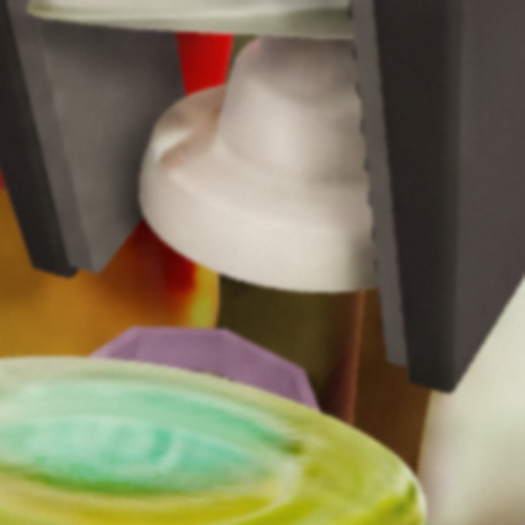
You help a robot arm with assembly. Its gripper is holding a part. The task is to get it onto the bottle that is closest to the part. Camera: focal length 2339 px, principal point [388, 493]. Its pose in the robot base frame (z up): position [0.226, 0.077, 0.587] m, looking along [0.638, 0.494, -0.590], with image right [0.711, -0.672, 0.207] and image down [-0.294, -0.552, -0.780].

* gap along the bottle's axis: 22.7 mm
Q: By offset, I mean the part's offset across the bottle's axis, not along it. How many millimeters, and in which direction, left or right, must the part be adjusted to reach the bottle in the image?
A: 5.6 mm, left
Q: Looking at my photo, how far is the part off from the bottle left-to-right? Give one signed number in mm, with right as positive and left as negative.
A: +5.6 mm
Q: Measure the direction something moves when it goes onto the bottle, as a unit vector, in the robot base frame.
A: [0.00, 0.00, -1.00]
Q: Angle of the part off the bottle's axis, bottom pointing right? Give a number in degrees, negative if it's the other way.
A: 5
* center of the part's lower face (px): [295, 215]
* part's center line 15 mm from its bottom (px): [311, 77]
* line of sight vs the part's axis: 60°
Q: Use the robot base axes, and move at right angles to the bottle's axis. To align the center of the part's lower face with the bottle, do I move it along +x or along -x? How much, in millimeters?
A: 4.6 mm -x
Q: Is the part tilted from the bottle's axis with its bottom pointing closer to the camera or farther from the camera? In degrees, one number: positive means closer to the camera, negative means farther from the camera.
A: 1
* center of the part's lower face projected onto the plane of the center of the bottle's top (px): [255, 401]
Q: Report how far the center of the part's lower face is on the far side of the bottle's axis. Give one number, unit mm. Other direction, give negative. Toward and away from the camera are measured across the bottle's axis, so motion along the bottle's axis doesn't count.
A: 1.0
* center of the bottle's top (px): [201, 396]
